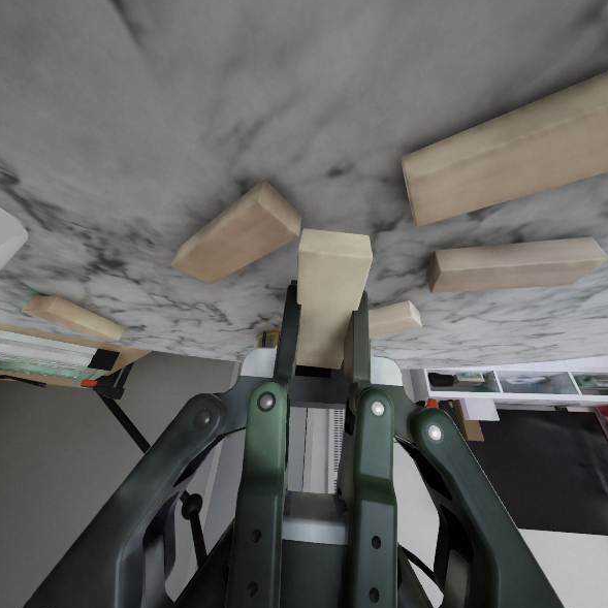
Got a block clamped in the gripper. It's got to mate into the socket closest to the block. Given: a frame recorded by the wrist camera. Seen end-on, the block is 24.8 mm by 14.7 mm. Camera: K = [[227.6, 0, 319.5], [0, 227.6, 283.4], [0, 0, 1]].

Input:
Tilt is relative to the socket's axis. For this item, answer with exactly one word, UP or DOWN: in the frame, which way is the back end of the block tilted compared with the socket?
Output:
UP

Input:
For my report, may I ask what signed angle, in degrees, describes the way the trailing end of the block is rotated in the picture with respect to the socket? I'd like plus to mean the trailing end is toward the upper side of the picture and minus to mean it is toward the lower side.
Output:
+16°

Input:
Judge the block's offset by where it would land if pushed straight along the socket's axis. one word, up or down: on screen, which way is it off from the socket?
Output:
up

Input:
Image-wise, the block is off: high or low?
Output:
High

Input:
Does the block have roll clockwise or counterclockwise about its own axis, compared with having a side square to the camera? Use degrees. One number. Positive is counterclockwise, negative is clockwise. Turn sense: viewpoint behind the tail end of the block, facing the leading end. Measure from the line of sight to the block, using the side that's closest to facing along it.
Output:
+4

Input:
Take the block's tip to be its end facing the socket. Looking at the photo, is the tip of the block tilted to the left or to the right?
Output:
To the left.

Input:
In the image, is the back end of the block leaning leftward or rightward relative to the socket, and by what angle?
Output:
Rightward, 2°

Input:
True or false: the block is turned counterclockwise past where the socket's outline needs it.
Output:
False

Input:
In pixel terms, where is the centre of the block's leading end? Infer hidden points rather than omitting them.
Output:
(318, 355)

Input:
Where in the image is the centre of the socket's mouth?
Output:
(314, 362)

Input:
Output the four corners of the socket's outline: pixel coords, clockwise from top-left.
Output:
(294, 348), (336, 350), (336, 378), (291, 375)

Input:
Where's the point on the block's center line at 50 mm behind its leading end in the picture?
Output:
(328, 293)

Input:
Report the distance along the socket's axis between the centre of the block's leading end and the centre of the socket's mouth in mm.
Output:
Can't tell exactly from nearly end-on: roughly 0 to 13 mm. A look from the side would settle it.

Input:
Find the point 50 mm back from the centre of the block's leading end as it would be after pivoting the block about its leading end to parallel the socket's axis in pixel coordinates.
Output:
(324, 321)

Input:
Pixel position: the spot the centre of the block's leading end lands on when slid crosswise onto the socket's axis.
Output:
(314, 360)

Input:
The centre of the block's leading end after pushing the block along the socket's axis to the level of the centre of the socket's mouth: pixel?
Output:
(318, 358)
